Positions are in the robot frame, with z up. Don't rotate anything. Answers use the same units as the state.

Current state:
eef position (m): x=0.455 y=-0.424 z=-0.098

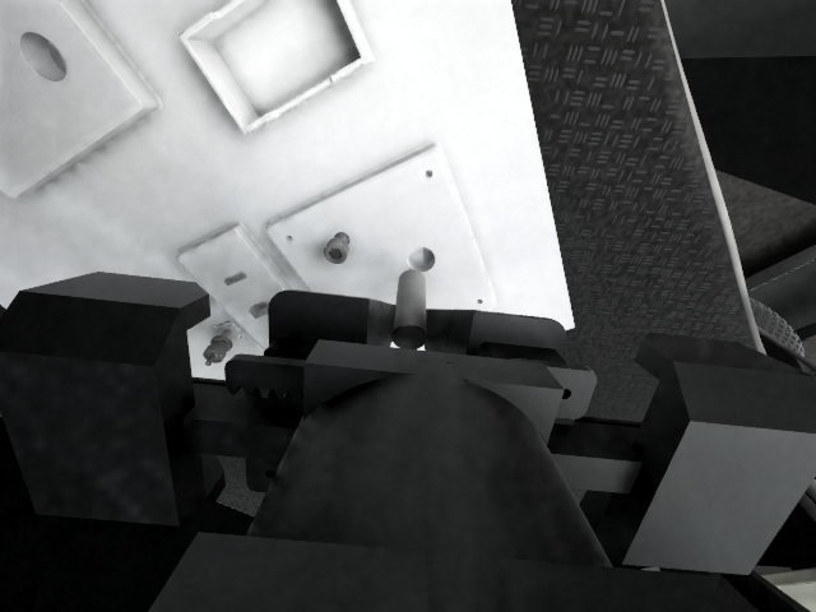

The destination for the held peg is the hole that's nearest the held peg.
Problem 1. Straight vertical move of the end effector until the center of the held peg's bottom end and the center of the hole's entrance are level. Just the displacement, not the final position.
x=0.000 y=0.000 z=-0.018
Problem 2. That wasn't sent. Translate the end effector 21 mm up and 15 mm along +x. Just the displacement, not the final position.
x=0.015 y=0.000 z=0.021
